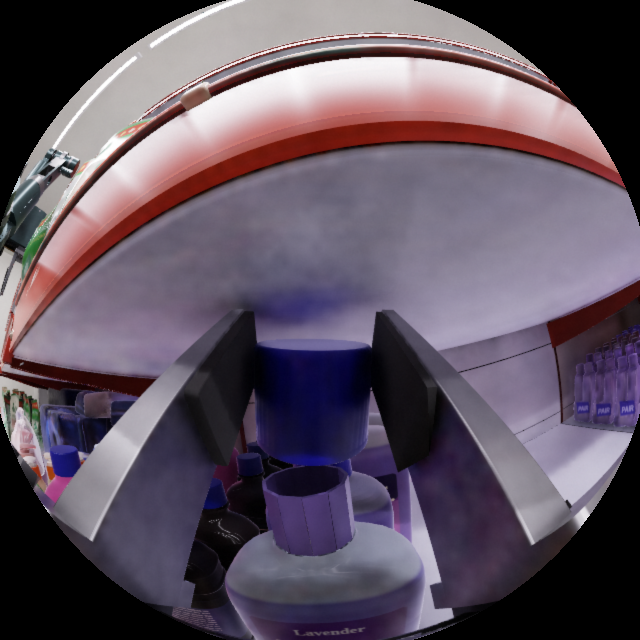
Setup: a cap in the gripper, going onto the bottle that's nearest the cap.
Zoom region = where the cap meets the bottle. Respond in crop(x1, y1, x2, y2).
crop(190, 310, 430, 550)
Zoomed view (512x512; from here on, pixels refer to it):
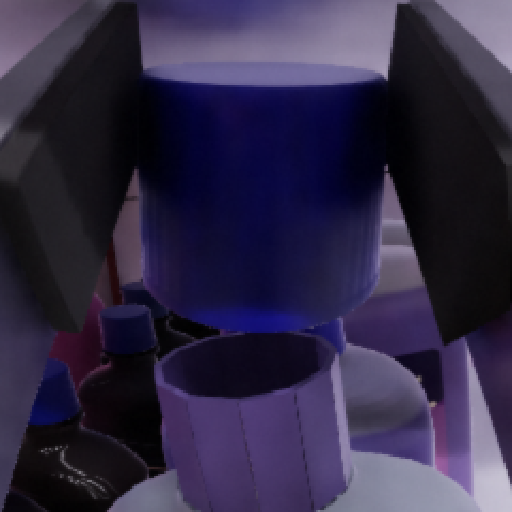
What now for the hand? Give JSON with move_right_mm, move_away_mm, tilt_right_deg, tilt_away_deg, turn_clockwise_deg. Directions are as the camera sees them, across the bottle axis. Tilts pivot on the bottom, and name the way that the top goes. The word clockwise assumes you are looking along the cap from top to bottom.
{"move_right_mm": -5.3, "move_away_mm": 4.3, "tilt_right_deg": -7, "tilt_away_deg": 16, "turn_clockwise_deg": 0}
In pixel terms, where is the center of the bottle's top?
(243, 361)
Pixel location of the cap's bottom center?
(260, 266)
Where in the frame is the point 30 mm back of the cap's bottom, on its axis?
(262, 90)
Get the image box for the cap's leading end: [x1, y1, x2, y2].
[141, 221, 378, 333]
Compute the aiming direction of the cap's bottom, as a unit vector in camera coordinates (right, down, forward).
[-0.02, 1.00, 0.00]
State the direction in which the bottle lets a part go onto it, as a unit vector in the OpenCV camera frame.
[0.13, 0.95, -0.27]
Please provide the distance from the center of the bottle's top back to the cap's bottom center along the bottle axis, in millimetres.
19.0 mm
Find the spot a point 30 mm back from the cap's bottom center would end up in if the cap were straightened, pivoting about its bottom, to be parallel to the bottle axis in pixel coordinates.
(237, 91)
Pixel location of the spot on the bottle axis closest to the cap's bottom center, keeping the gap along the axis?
(228, 264)
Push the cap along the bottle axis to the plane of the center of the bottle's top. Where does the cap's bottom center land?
(275, 366)
